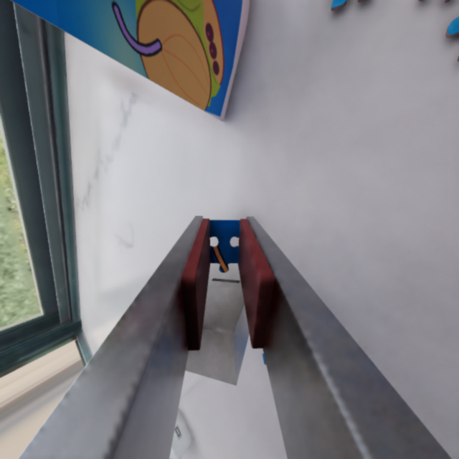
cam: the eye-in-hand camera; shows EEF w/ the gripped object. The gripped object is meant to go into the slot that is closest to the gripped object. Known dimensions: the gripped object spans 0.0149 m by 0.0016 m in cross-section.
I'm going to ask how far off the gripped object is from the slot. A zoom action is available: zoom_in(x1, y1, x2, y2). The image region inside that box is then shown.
zoom_in(180, 210, 300, 330)
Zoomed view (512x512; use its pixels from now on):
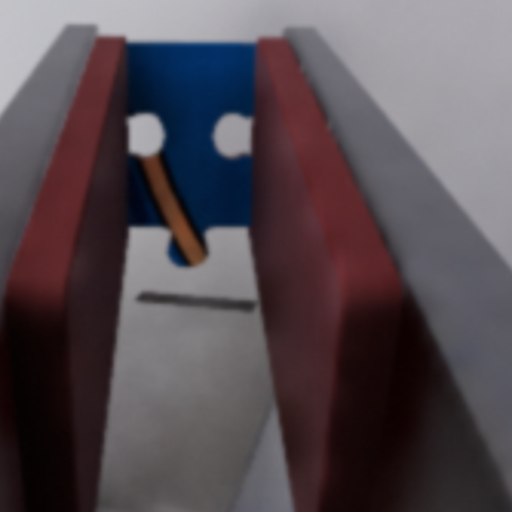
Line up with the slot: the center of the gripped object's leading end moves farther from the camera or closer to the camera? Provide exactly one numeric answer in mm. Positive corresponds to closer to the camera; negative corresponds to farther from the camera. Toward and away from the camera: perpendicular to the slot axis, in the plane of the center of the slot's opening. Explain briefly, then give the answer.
Leading end at [187, 264], slot at [195, 301]
Gap along the axis ≈ 9.8 mm
Pushed straight in, it lands at [193, 346]
Its miss has a component of 45.0 px closer to the camera
Scale that way ≈ 3.94 px/mm
Offset = 45.0 / 3.94 = 11.4 mm
Answer: -11.4
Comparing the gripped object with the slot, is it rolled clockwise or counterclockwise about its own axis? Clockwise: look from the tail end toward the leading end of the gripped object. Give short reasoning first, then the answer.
Across its leading end, its midline runs from [167, 264] to [207, 264]
Matched to the slot, that would run from [168, 262] to [206, 267]
So it's rolled about 21° counterclockwise
Answer: counterclockwise
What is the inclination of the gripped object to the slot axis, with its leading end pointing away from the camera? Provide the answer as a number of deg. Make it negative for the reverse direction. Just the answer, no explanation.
0
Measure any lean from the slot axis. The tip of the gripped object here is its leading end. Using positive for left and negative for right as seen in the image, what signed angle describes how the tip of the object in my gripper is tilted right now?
4°
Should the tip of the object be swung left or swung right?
It should be swung right.
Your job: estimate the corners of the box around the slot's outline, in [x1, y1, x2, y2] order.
[133, 291, 258, 312]
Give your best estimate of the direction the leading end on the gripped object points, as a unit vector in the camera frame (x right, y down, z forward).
[-0.01, 0.99, 0.12]
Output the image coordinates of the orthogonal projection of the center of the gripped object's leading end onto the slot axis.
[189, 229]
